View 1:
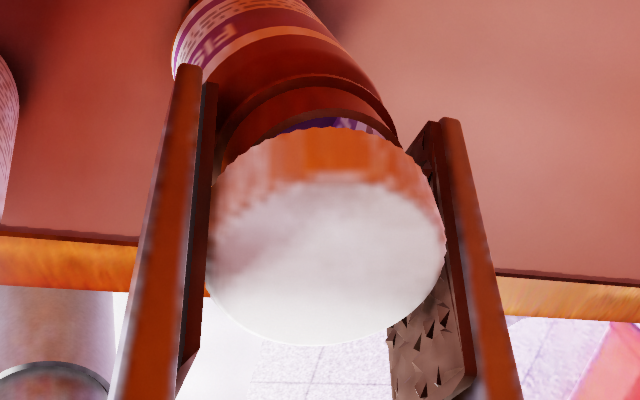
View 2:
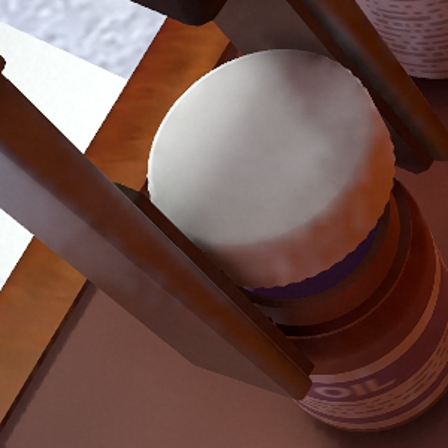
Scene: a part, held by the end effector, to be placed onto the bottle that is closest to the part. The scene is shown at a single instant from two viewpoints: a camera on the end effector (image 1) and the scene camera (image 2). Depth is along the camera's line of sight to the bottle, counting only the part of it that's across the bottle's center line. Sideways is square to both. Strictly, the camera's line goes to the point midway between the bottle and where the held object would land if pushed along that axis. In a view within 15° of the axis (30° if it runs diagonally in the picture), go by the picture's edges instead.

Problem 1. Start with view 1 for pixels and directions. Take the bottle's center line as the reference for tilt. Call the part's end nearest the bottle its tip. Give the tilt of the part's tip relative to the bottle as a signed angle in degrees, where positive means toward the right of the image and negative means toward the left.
+11.6°
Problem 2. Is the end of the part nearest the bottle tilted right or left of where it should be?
right
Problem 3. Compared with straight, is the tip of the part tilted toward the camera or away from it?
The tip is tilted 4.9° toward the camera.
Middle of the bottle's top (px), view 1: [321, 193]
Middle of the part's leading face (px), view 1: [318, 222]
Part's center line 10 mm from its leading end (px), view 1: [326, 266]
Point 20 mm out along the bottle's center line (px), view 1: [358, 261]
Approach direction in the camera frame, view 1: [-0.26, -0.50, 0.82]
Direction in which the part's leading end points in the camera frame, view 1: [-0.11, -0.64, 0.76]
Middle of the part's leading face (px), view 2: [280, 183]
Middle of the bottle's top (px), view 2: [292, 214]
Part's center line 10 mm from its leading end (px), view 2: [259, 148]
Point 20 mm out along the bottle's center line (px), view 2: [262, 167]
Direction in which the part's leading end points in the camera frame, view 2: [0.34, 0.52, 0.79]
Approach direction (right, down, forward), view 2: [0.24, 0.36, 0.90]
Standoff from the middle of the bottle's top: 7.0 mm
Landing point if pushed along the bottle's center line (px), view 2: [290, 199]
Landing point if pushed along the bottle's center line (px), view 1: [308, 200]
